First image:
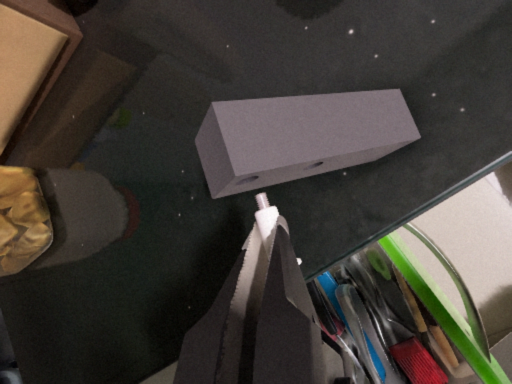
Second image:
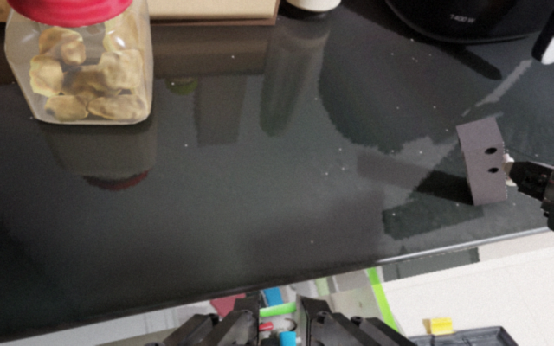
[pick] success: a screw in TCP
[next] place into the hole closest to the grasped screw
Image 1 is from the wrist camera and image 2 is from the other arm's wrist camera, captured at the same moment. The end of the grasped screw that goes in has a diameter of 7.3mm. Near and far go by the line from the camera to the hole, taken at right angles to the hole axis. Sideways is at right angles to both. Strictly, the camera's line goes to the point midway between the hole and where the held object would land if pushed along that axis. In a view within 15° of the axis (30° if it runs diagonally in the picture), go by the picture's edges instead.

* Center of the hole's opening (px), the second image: (490, 151)
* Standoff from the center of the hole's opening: 6.8 mm
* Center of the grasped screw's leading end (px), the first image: (259, 193)
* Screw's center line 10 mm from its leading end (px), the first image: (270, 224)
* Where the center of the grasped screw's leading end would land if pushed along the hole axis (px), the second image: (503, 147)
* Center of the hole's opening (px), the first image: (247, 180)
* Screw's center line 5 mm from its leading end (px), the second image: (507, 160)

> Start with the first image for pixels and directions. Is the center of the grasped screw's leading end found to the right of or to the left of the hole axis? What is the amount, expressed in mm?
Right, 2.6 mm

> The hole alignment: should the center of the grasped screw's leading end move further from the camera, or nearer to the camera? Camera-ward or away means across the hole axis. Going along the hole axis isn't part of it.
Further

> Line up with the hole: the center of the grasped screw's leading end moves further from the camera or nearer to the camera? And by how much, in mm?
Further, 8.0 mm
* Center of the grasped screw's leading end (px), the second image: (505, 154)
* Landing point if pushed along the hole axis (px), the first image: (253, 173)
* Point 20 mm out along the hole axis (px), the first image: (265, 237)
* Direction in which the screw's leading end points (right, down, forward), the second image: [0.04, -0.84, 0.55]
